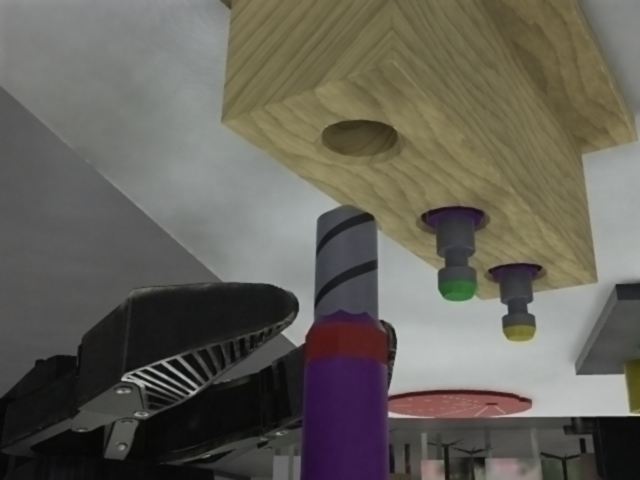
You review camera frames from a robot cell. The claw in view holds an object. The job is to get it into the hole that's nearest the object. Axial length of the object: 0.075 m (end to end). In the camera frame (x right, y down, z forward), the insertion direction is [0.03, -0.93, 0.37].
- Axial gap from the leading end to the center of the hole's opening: 17 mm
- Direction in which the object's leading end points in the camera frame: [0.03, -0.90, 0.43]
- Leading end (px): (347,209)
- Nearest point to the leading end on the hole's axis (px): (358,217)
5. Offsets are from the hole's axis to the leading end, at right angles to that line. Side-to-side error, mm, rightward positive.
-2 mm
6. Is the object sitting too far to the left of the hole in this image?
Yes
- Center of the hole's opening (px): (359,144)
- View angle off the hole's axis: 60 degrees
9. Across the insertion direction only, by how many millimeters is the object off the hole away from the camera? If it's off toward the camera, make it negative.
-4 mm
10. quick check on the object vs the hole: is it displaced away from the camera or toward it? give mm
toward the camera, 4 mm
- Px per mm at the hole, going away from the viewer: 2.4
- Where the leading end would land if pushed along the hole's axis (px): (348,134)
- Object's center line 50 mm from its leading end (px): (344,471)
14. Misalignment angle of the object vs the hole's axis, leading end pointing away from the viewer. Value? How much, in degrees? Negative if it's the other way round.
3
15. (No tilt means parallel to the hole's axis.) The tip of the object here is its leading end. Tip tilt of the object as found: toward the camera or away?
As found, the tip is tilted 3° away from the camera.
